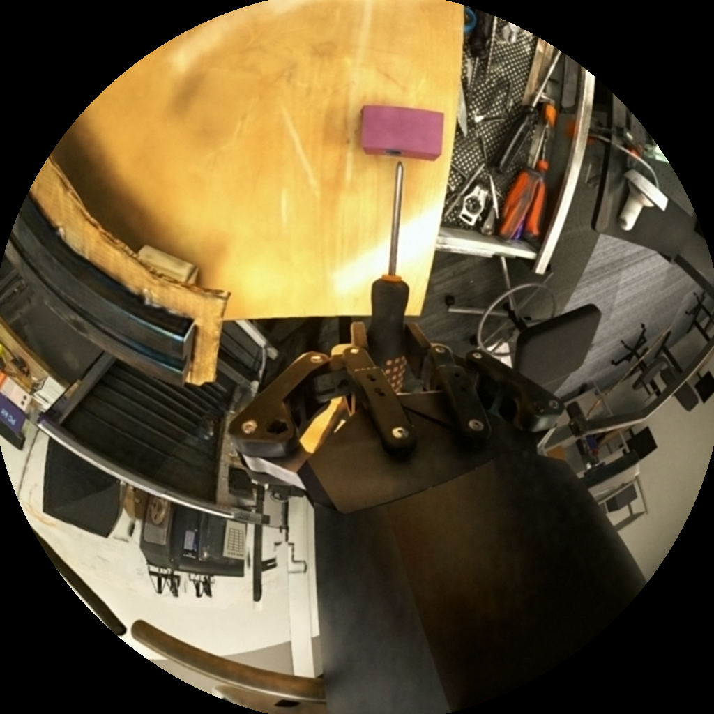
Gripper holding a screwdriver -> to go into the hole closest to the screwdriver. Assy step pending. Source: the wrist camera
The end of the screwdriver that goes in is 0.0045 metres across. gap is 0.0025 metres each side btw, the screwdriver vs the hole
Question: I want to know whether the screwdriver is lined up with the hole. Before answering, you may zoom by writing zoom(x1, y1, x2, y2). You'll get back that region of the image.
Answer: zoom(360, 130, 460, 230)
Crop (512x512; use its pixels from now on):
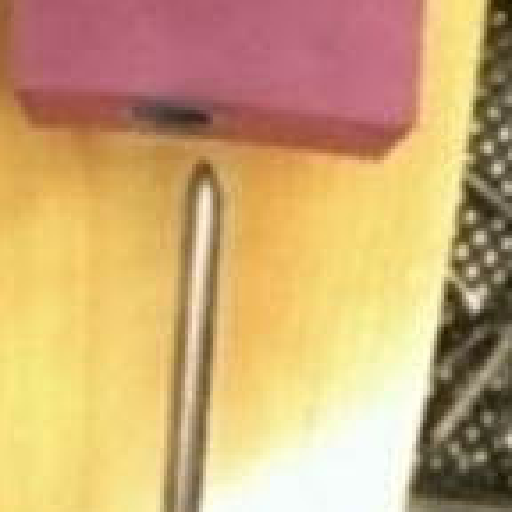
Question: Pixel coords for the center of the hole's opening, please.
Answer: [171, 116]
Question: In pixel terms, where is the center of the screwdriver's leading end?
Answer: [204, 163]
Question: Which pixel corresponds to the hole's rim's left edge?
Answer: [128, 113]
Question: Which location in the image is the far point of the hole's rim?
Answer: [171, 124]
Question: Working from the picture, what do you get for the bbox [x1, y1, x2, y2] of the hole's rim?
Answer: [130, 107, 213, 125]
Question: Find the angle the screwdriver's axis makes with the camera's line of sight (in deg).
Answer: 73
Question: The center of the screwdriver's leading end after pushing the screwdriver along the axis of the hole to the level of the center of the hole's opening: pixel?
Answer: [207, 113]
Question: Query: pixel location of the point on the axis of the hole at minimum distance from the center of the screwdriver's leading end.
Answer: [168, 164]
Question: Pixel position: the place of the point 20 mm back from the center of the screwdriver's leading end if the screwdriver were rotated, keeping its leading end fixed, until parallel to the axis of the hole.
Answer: [192, 326]
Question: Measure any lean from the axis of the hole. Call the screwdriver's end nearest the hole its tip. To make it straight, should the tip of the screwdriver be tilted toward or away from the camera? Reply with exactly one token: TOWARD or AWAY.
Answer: TOWARD
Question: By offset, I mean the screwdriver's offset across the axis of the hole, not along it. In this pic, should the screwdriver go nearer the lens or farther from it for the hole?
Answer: Farther
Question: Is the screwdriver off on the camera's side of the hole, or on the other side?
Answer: the camera's side
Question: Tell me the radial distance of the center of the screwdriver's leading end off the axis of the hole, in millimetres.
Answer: 5.2
